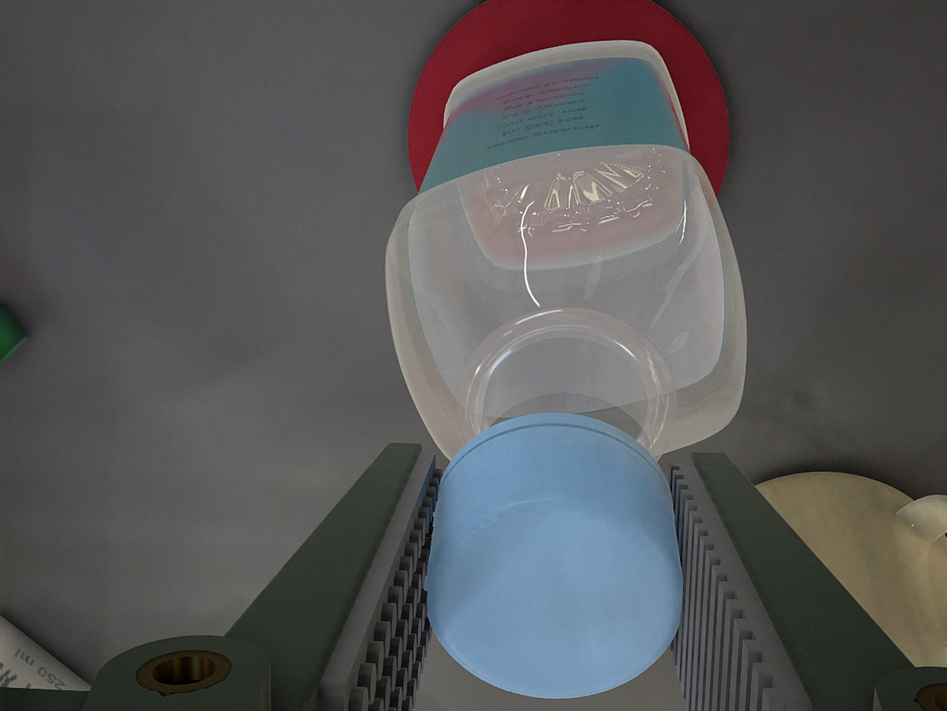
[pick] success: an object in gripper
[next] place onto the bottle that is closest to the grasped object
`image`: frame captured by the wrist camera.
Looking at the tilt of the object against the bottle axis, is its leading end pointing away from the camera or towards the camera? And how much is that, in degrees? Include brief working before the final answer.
Leading end at [553, 512]
10 mm back along its center line: [553, 560]
If it were straight, that would be at [552, 558]
The difference has a component of 1.4 px away from the camera
At about 6.5 px/mm, that's 1.4 / 6.5 = 0.2 mm
Its back end leans asin(0.2 / 10) = 1° that way, so its leading end points towards the camera
Answer: towards, 1 degree
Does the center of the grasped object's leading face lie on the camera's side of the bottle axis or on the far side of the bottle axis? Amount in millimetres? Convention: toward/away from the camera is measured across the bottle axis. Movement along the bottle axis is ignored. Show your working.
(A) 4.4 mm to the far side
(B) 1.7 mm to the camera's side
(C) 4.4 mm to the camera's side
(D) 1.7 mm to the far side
Leading end at [553, 512], bottle at [565, 411]
Gap along the axis ≈ 24.4 mm
Pushed straight on, it lands at [555, 420]
Its miss has a component of 9.7 px away from the camera
Scale that way ≈ 5.7 px/mm
Offset = 9.7 / 5.7 = 1.7 mm
Answer: D
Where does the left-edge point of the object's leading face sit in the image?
[435, 510]
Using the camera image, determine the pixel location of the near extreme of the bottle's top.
[567, 309]
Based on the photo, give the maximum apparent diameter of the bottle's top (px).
221 px
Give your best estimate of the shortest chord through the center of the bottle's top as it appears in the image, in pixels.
192 px
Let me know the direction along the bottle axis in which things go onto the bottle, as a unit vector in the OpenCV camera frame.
[0.08, -0.45, 0.89]
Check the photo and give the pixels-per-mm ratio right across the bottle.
6.6
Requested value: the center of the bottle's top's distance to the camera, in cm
16.6 cm
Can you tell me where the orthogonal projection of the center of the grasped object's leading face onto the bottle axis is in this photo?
[565, 502]
